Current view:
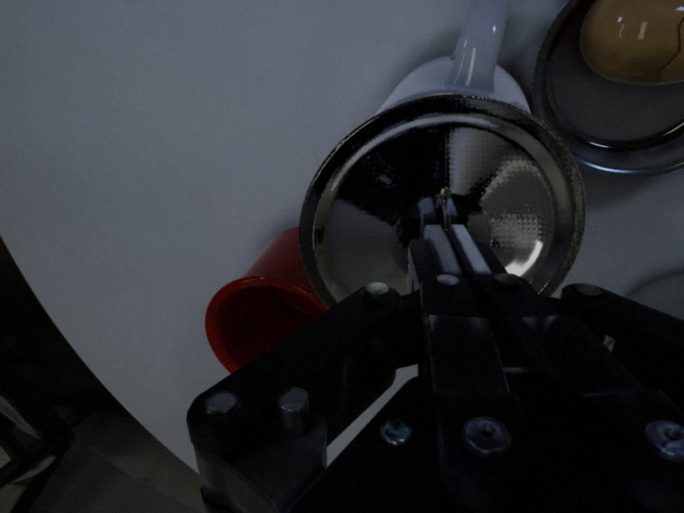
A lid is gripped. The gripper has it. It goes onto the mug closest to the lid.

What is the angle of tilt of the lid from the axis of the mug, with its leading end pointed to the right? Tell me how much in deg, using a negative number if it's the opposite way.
-14

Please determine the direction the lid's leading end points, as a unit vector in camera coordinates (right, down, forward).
[0.01, -0.50, 0.87]

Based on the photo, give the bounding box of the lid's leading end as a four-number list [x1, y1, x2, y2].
[322, 117, 560, 327]

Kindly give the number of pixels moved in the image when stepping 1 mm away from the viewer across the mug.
2.3

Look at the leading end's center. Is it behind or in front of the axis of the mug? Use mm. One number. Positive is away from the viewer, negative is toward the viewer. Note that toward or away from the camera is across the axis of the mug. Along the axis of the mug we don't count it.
3.7

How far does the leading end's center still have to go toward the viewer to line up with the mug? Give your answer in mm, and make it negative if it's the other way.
3.7

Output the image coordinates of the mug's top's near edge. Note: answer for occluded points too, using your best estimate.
(460,90)

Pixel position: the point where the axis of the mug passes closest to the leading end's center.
(435,225)

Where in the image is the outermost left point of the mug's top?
(343,179)

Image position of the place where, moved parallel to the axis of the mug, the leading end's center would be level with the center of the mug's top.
(444,204)

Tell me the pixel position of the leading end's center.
(439,235)

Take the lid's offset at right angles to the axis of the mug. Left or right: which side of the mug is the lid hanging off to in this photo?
right

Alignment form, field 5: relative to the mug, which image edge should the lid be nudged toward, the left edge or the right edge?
Left edge

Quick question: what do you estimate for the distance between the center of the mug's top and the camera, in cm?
20.0 cm

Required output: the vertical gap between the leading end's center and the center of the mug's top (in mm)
28.5 mm

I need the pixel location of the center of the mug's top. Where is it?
(441,194)
